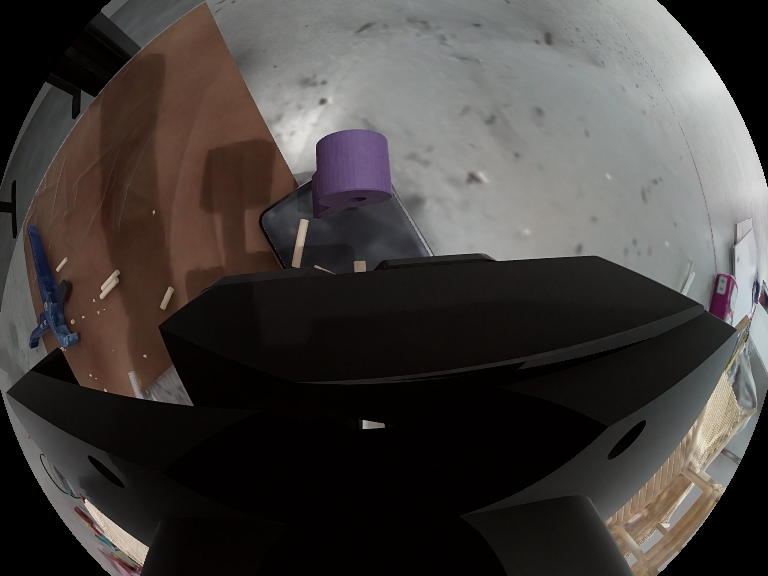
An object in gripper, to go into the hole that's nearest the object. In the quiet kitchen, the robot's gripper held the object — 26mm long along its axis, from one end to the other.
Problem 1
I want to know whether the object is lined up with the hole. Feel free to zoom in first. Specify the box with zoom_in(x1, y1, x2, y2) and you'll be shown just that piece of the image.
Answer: zoom_in(290, 190, 400, 300)
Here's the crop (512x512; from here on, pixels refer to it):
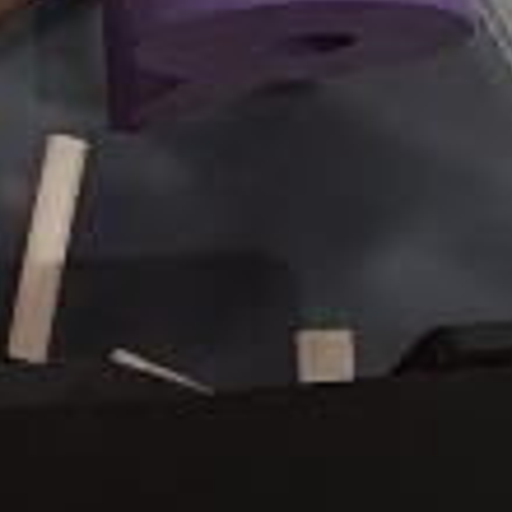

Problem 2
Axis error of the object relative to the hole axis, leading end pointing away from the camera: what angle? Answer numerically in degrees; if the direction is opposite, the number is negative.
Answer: 0

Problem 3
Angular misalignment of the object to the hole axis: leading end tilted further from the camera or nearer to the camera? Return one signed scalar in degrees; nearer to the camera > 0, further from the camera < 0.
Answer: 0

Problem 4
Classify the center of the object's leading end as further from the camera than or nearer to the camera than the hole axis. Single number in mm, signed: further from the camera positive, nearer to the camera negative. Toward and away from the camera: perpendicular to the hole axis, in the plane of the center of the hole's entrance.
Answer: -2

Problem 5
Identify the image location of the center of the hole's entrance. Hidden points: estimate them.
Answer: (304, 44)

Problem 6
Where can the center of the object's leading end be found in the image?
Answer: (322, 330)

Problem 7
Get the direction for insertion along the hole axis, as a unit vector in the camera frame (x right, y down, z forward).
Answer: [-0.08, -0.99, -0.10]

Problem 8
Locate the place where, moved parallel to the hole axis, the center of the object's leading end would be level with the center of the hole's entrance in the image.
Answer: (300, 41)
